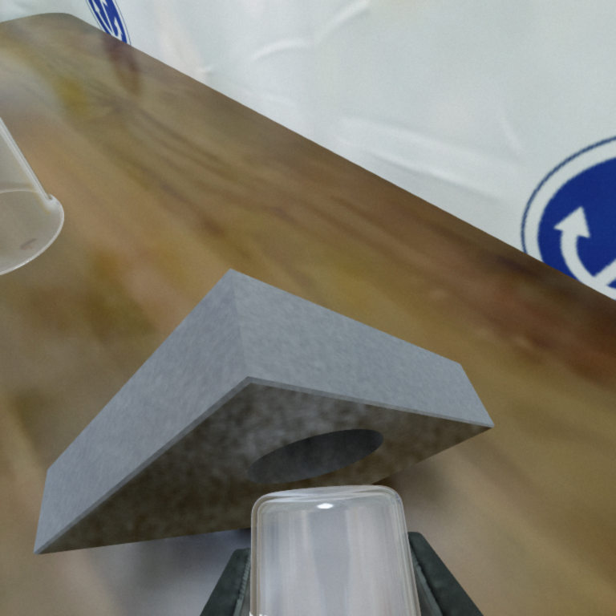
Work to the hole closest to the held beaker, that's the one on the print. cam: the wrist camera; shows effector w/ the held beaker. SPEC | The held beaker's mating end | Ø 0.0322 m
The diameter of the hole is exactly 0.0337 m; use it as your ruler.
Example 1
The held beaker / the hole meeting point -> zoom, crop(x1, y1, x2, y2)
crop(190, 356, 450, 616)
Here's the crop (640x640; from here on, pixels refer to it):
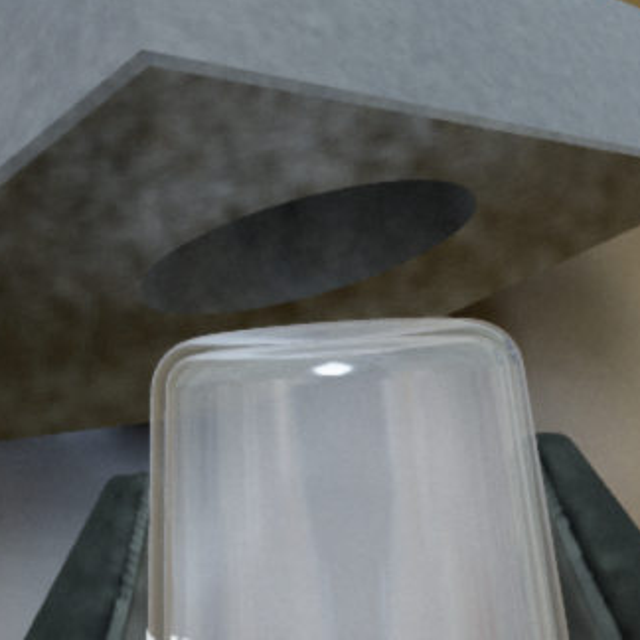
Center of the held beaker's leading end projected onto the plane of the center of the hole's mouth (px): (311, 244)
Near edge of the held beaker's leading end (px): (325, 318)
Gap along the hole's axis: 7.8 mm
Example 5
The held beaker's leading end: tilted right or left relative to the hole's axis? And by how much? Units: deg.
11° right
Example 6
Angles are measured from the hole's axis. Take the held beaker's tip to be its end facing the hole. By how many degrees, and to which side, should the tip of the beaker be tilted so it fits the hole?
11° to the left
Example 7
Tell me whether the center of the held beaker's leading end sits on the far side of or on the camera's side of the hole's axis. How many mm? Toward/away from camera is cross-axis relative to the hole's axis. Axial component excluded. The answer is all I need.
2.9 mm to the camera's side
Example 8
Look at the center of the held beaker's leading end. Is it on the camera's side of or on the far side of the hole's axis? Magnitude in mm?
2.9 mm to the camera's side
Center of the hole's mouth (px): (311, 253)
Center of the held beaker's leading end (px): (333, 331)
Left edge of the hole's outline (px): (141, 301)
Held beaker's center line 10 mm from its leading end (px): (343, 463)
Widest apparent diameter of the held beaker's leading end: 345 px
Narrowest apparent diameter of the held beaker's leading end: 25 px
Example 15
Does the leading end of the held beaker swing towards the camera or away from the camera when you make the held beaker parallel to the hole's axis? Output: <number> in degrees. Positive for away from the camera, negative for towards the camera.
7
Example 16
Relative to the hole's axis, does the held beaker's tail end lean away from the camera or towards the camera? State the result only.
Away
